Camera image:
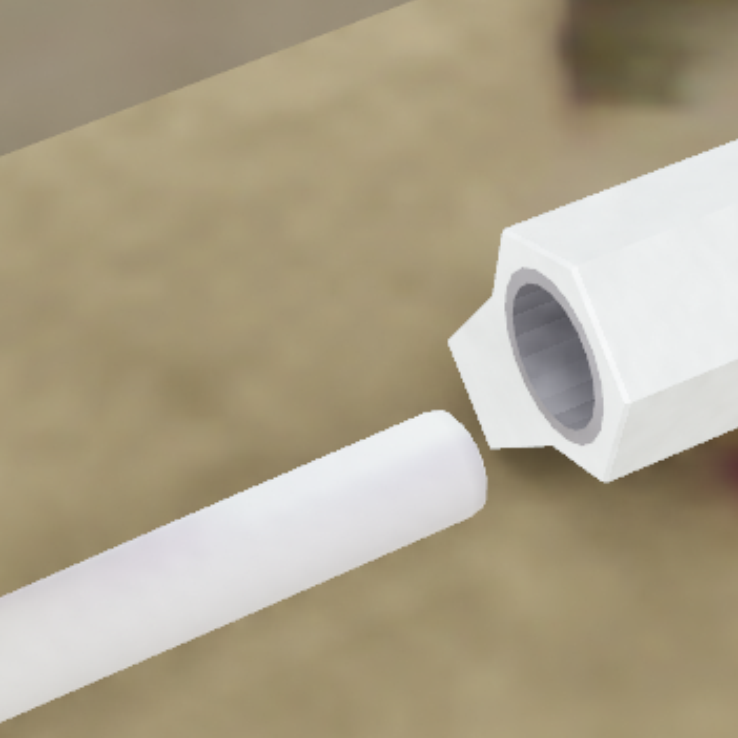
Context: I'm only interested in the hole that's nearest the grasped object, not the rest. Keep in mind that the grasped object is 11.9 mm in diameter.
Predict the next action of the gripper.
Move the grasped object 6 mm up in the image and 4 mm away from the camera. Then guide it straight in.
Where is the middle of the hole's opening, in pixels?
[552, 357]
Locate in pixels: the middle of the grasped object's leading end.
[466, 456]
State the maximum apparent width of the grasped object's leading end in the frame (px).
108 px
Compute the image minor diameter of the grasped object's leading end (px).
35 px
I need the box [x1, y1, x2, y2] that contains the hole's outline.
[513, 282, 594, 430]
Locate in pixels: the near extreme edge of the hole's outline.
[582, 343]
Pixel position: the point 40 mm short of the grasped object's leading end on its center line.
[114, 610]
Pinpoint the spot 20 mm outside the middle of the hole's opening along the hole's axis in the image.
[387, 423]
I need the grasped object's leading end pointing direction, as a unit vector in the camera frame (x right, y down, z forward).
[0.90, -0.39, 0.18]
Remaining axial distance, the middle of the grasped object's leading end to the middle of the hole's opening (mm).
15 mm
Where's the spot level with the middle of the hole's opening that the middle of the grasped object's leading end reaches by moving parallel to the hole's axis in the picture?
[589, 406]
